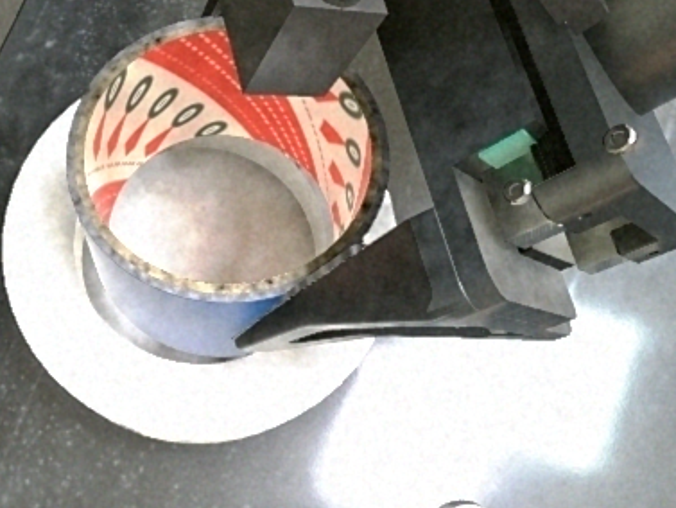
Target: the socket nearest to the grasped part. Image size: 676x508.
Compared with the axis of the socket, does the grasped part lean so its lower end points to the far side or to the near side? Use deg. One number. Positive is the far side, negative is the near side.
-6
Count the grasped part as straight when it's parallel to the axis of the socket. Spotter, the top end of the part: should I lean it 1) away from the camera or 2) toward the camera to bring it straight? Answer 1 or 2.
2
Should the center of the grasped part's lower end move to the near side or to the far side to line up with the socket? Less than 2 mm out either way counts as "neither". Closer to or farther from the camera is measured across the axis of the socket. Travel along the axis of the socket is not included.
neither
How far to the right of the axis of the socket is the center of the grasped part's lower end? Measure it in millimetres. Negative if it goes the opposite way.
7
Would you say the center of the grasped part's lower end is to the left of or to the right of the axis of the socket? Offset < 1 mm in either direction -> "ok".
Right
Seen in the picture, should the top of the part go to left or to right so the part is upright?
right
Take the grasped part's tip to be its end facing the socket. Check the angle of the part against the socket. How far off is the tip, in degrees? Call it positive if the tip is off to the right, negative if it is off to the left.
+2°
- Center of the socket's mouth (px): (199, 240)
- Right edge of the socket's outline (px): (325, 254)
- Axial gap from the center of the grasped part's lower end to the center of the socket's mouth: 5 mm
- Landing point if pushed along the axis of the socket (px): (219, 240)
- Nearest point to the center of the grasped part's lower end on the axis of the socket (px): (200, 234)
